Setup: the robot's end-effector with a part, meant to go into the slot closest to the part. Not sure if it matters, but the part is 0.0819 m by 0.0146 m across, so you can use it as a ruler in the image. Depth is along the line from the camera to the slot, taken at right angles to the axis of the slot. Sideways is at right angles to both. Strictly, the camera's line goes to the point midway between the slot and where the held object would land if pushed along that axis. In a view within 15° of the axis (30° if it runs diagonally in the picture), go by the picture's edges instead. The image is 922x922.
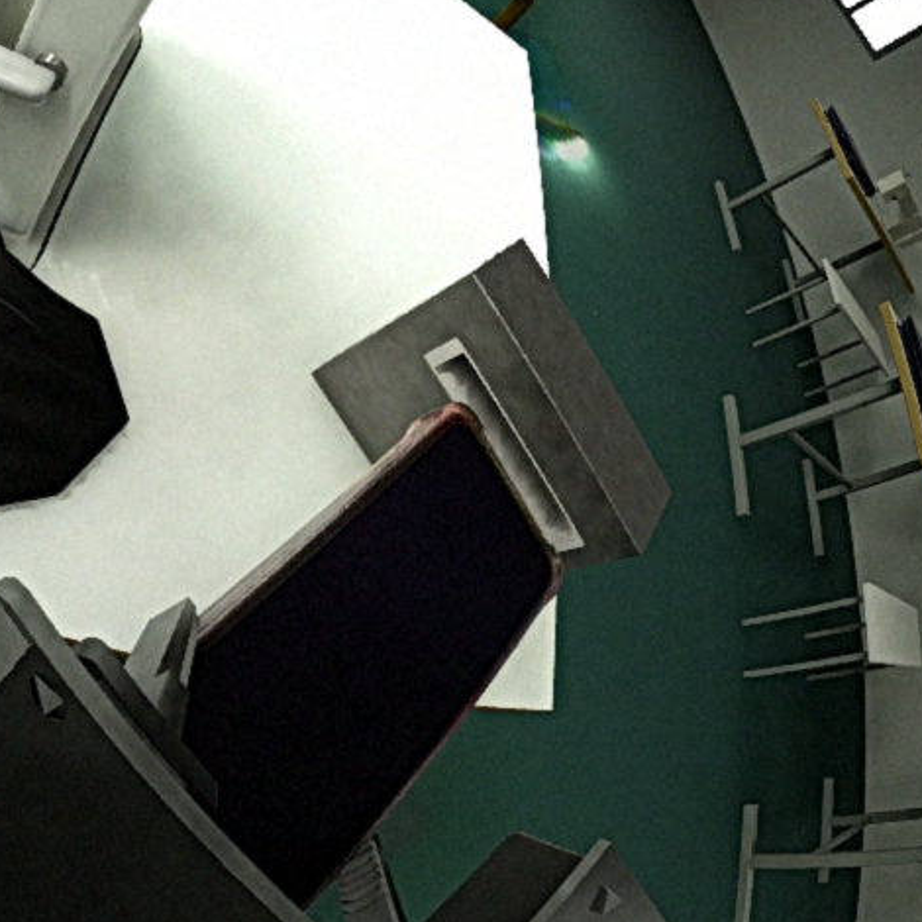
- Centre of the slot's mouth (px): [506, 452]
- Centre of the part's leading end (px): [505, 489]
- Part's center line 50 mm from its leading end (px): [434, 574]
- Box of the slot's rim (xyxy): [433, 351, 576, 542]
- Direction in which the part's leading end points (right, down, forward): [0.60, -0.42, 0.67]
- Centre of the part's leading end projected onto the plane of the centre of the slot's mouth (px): [521, 469]
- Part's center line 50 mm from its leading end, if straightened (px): [434, 574]

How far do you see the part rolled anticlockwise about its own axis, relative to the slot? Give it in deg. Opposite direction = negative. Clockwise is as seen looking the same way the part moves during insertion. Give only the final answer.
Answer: -1.4

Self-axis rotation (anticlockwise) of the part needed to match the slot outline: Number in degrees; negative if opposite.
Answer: 1.4

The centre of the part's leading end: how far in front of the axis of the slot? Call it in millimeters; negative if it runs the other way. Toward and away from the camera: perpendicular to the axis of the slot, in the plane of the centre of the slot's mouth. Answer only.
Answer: -2

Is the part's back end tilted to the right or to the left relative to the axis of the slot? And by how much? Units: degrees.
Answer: Left, 0.2°

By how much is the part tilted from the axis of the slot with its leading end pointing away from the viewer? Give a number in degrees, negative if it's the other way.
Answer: -0.3
